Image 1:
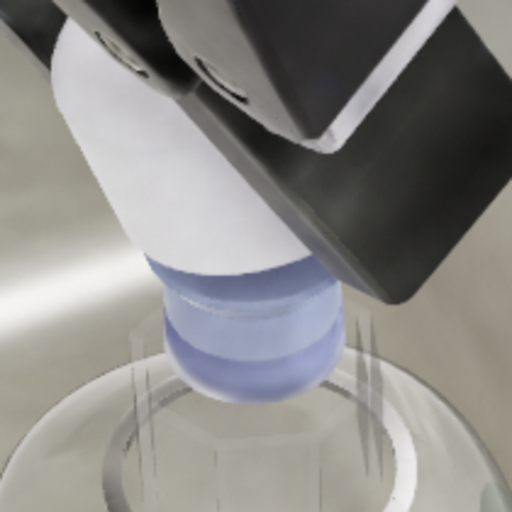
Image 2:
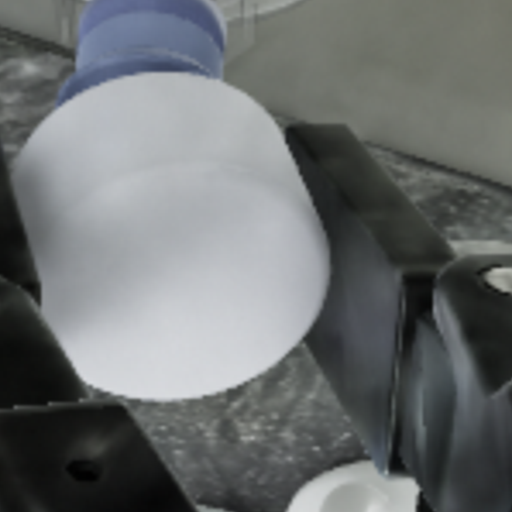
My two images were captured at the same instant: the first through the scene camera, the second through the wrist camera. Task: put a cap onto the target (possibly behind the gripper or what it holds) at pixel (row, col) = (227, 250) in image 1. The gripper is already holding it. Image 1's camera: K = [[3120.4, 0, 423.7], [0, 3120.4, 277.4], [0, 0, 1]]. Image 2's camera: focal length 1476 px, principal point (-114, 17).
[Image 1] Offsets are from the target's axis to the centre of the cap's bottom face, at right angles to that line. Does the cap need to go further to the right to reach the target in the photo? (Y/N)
N

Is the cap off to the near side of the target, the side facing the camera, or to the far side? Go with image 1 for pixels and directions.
far

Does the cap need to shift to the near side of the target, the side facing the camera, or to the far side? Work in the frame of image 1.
near

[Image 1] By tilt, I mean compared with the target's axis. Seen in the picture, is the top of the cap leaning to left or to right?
left
